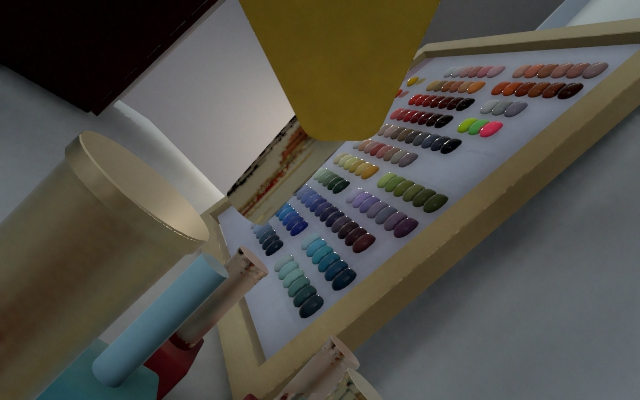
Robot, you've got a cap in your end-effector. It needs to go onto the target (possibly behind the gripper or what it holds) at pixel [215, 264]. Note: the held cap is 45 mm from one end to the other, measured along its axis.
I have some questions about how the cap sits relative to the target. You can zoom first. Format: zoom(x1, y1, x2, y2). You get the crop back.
zoom(150, 120, 370, 340)
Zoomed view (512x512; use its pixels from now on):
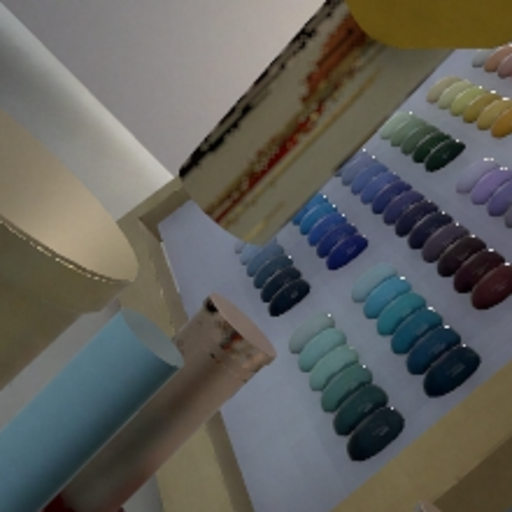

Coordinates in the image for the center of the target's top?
(153, 337)

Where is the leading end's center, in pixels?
(226, 204)

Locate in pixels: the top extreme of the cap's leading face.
(182, 164)

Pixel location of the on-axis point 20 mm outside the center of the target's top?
(281, 208)

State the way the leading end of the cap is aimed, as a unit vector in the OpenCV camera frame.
[-0.68, 0.70, 0.19]

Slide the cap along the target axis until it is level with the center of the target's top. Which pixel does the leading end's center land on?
(116, 313)

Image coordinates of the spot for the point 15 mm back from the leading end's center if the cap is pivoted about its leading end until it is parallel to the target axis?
(324, 106)

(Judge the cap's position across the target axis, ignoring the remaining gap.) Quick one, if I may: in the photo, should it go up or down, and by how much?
Down, 4.6 mm

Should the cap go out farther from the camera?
Yes

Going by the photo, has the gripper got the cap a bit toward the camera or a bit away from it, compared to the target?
A bit toward the camera, 3.2 mm.

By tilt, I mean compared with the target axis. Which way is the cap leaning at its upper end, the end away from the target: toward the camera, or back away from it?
Toward the camera

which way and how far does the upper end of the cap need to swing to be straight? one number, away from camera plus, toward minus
+14°

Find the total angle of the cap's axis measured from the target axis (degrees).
14
